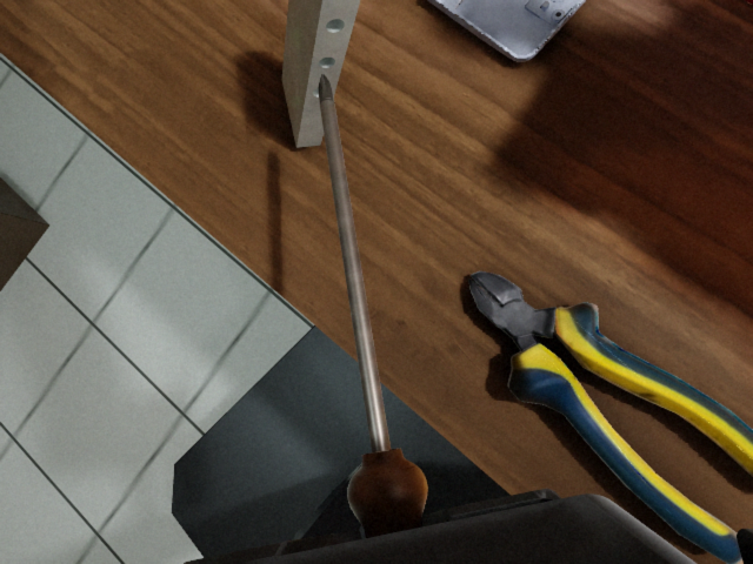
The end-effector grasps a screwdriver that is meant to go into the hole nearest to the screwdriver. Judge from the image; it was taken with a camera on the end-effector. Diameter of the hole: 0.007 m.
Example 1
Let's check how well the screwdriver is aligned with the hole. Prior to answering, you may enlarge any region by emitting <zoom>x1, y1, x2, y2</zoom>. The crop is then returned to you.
<zoom>260, 30, 380, 150</zoom>
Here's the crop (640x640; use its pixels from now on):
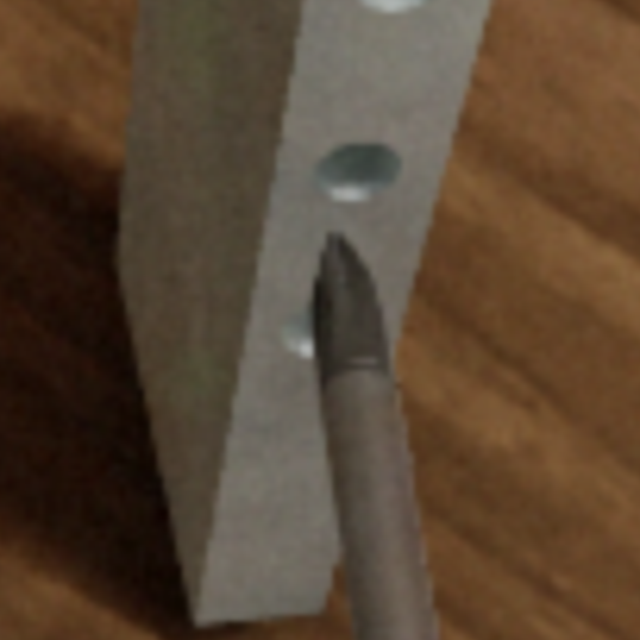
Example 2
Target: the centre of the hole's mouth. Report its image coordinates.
(357, 171)
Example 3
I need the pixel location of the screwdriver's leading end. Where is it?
(333, 236)
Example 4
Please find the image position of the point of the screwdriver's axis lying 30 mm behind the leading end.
(384, 568)
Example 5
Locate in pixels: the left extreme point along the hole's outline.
(312, 181)
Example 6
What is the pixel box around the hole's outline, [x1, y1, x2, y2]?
[312, 142, 401, 200]
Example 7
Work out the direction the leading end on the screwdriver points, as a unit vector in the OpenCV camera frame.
[-0.16, -0.93, 0.32]
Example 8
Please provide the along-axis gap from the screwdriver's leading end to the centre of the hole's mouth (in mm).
6.0 mm
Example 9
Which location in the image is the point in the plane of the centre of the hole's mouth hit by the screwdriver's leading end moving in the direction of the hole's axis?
(317, 164)
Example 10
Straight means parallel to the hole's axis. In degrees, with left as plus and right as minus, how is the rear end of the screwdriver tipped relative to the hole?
+3°
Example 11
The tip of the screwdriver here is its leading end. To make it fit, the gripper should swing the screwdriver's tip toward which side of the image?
Left
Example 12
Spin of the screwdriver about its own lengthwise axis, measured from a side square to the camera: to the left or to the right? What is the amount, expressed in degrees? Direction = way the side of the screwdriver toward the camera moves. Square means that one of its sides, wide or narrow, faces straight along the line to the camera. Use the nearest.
Can't tell exactly from this view: probably between 4° right and 35° right. I'd look again from closer, or from another side.
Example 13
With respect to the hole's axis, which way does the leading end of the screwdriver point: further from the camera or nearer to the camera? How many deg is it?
Further, 11°
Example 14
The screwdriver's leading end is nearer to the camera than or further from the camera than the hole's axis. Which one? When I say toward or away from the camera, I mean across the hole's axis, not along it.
Nearer
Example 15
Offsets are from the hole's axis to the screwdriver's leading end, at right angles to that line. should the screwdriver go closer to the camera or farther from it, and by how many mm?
farther from the camera, 1.9 mm
